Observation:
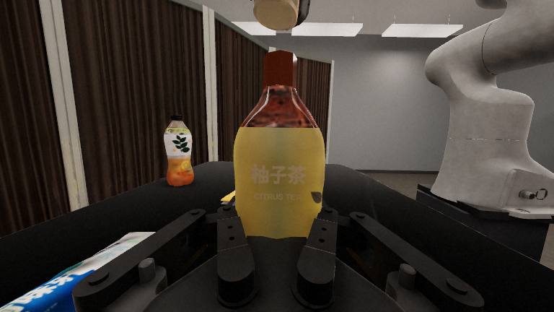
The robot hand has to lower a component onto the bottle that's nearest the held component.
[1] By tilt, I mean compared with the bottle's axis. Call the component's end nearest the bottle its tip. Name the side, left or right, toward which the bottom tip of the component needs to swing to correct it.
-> right
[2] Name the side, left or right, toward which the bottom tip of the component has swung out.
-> left
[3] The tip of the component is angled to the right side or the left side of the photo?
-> It is angled to the left side.
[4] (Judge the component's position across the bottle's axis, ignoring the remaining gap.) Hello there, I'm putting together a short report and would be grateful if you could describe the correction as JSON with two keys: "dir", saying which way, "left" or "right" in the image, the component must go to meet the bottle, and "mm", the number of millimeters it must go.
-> {"dir": "right", "mm": 4}
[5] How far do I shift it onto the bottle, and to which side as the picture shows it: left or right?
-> 4 mm to the right
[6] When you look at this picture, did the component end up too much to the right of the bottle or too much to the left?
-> left
